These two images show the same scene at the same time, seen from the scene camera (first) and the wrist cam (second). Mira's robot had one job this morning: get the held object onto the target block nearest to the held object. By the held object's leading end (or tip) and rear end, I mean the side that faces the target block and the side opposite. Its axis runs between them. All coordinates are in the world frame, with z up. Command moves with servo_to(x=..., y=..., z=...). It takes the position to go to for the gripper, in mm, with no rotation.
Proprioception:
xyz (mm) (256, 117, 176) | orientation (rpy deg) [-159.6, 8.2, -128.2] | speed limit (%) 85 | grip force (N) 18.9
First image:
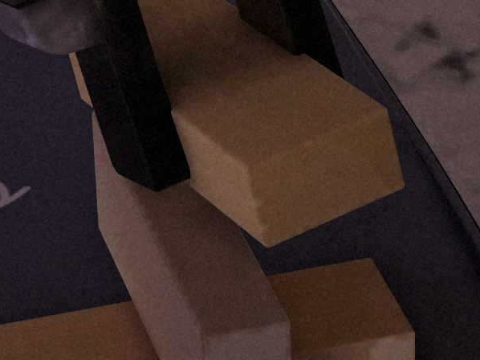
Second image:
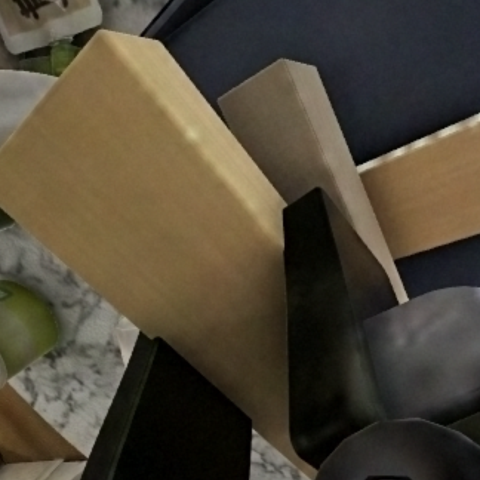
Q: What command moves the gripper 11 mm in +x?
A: servo_to(x=267, y=117, z=176)
